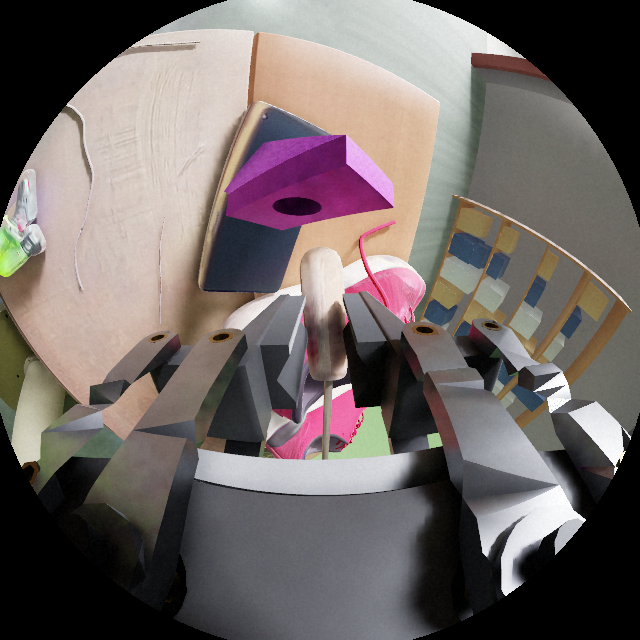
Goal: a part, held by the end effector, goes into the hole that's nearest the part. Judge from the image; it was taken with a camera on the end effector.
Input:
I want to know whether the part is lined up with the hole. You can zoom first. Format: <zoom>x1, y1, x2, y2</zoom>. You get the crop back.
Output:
<zoom>260, 120, 510, 370</zoom>
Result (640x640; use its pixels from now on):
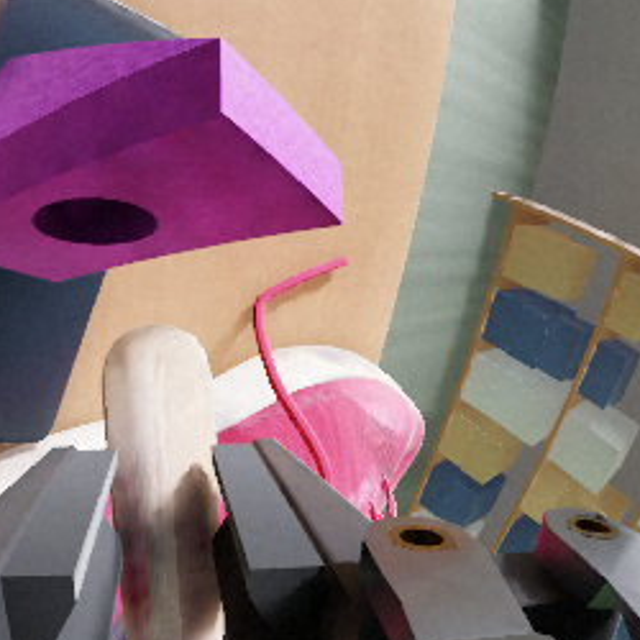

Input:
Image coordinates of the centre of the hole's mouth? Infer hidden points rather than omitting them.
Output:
(94, 223)

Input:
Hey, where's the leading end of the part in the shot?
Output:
(152, 329)

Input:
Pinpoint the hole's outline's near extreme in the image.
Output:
(92, 197)

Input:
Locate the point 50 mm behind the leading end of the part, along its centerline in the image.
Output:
(170, 573)

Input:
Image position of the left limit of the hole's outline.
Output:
(31, 223)

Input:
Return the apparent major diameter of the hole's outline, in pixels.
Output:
127 px

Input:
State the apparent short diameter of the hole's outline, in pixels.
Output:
47 px

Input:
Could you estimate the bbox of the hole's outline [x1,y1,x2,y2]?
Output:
[31, 197, 158, 244]

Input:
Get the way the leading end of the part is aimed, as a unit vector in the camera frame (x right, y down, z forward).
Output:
[-0.07, -1.00, -0.02]

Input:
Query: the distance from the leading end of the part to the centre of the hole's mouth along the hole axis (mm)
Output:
25 mm

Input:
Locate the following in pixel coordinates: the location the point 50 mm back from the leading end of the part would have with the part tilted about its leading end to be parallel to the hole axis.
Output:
(144, 570)

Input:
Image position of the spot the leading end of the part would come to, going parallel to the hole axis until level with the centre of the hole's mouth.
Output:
(156, 220)

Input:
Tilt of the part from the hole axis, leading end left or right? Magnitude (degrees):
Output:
left, 6°

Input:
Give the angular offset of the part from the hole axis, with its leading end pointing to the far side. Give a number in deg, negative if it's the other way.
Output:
5

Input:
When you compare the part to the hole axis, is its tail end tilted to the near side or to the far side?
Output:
near side

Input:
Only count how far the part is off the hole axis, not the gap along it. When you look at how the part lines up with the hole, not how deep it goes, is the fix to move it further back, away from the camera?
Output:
Yes

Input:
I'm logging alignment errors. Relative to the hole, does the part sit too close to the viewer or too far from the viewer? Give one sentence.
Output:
It sits too close to the viewer.
